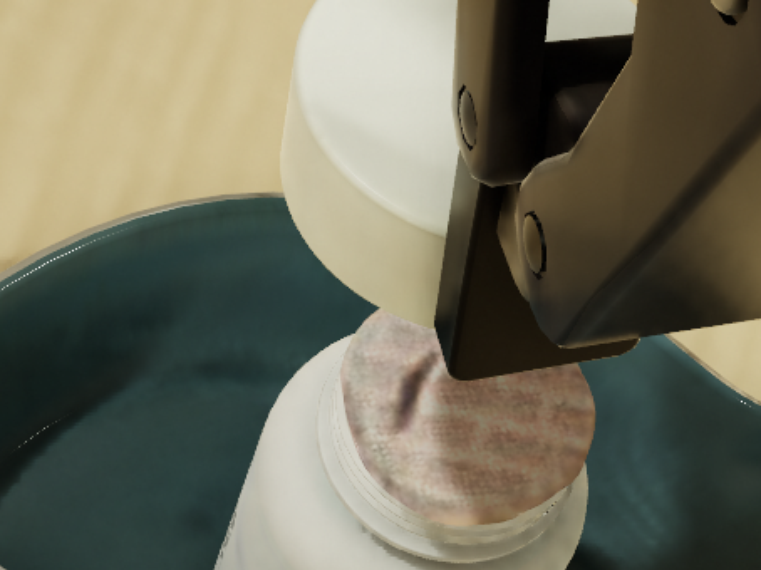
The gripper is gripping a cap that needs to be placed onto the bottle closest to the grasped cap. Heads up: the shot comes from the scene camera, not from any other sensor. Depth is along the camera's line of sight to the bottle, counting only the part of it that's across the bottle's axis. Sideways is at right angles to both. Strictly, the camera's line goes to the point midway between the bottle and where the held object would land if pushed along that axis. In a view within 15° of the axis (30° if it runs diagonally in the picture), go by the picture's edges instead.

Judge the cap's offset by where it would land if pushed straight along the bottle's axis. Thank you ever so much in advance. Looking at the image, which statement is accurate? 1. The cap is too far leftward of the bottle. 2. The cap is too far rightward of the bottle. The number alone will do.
1

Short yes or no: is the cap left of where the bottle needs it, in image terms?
Yes

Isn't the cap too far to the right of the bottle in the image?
No

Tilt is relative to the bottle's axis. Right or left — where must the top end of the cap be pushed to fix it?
It must be pushed to the right.

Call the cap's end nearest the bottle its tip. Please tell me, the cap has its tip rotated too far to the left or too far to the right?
Too far to the right.

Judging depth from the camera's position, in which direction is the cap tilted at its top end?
Away from the camera's position
